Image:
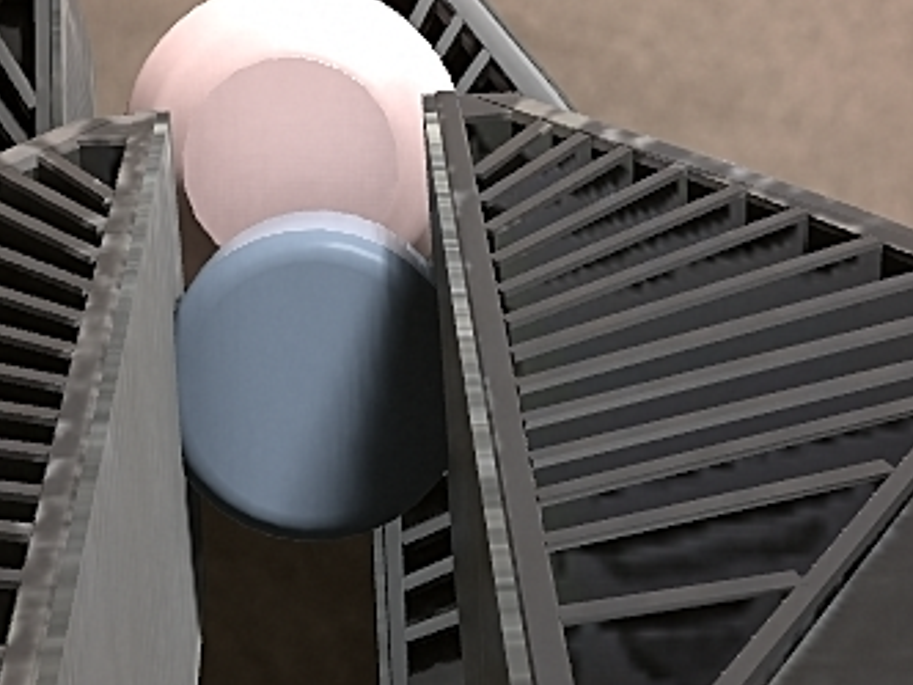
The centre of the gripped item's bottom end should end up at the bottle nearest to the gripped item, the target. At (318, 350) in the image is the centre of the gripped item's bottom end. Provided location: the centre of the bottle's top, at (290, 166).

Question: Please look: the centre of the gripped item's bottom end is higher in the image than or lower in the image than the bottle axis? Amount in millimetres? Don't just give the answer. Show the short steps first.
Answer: Leading end at (318, 350), bottle at (290, 166)
Gap along the axis ≈ 1.0 mm
Pushed straight on, it lands at (318, 348)
Its miss has a component of 182.8 px toward the bottom of the picture
Scale that way ≈ 18.59 px/mm
Offset = 182.8 / 18.59 = 9.8 mm
Answer: 9.8 mm lower
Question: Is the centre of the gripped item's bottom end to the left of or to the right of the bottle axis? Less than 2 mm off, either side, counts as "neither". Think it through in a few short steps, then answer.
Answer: Leading end at (318, 350), bottle at (290, 166)
Gap along the axis ≈ 1.0 mm
Pushed straight on, it lands at (318, 348)
Its miss has a component of 26.1 px to the right
Scale that way ≈ 18.65 px/mm
Offset = 26.1 / 18.65 = 1.4 mm
Answer: neither
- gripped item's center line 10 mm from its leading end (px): (314, 375)
